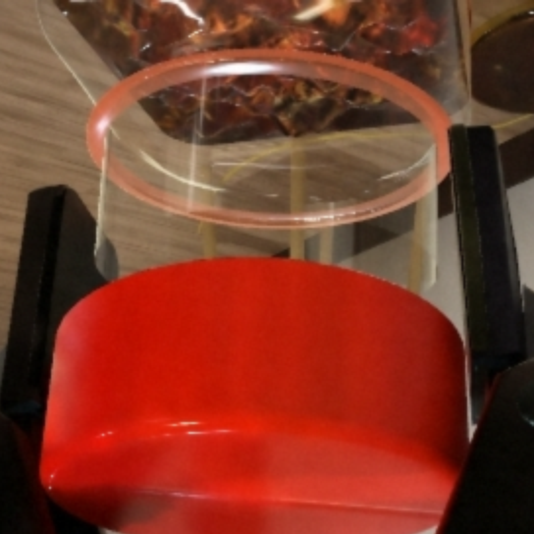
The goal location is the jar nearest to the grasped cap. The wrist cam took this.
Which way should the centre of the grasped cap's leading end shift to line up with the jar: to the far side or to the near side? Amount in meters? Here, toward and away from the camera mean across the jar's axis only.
0.0049 m to the far side
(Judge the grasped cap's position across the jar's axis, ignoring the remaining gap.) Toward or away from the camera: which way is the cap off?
Toward the camera
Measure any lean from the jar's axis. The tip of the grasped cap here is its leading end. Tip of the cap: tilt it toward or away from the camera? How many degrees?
Toward, 13°
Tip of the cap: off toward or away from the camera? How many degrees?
Away, 13°
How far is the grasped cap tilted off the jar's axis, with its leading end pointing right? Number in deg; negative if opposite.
0
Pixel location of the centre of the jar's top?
[270, 164]
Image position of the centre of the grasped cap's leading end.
[259, 365]
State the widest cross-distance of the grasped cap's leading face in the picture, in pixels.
407
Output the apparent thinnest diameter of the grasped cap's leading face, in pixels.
181
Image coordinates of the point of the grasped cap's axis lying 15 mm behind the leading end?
[256, 467]
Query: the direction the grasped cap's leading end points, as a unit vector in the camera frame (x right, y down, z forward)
[0.03, -0.91, 0.42]
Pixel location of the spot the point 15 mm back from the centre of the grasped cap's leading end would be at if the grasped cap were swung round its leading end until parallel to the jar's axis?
[255, 472]
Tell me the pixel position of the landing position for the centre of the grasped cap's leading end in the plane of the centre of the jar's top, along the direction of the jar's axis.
[268, 149]
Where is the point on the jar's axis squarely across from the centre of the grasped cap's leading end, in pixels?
[262, 372]
